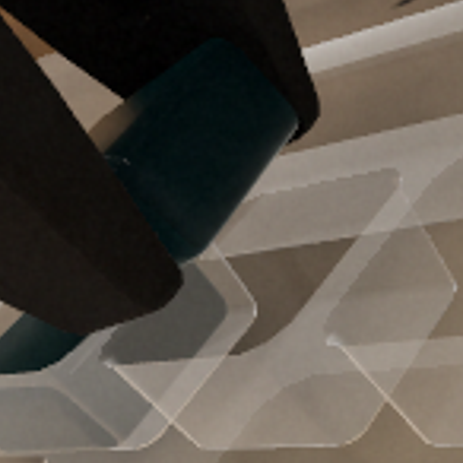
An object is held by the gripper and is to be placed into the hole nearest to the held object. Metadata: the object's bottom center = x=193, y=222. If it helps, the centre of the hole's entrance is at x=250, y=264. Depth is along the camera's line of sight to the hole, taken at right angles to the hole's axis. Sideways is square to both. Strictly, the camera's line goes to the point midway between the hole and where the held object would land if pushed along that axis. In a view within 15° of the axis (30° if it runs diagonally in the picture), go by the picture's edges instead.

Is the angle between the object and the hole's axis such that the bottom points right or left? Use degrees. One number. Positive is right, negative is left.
+7.8
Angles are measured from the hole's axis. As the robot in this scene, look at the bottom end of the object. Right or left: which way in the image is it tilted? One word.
right
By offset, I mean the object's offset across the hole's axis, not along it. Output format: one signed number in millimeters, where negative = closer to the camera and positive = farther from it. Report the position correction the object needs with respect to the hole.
-2.3
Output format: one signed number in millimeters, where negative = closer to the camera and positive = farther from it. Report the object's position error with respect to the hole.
2.3
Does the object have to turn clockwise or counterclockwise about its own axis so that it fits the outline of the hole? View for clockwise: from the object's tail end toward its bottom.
clockwise
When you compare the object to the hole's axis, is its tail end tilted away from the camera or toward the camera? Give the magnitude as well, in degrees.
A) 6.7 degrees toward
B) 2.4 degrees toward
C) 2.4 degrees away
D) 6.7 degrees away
D
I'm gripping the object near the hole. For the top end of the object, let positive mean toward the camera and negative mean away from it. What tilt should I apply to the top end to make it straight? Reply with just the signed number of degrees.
6.7
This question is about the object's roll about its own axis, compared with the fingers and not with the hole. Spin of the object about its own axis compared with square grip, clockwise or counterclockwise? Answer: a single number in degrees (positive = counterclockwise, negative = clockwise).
+10.6
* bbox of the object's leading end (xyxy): [62, 107, 319, 341]
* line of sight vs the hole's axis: 69.2 degrees
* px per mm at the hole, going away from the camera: 4.3
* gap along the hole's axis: 5.1 mm
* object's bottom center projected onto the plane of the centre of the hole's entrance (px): x=230, y=267
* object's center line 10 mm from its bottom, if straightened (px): x=115, y=125
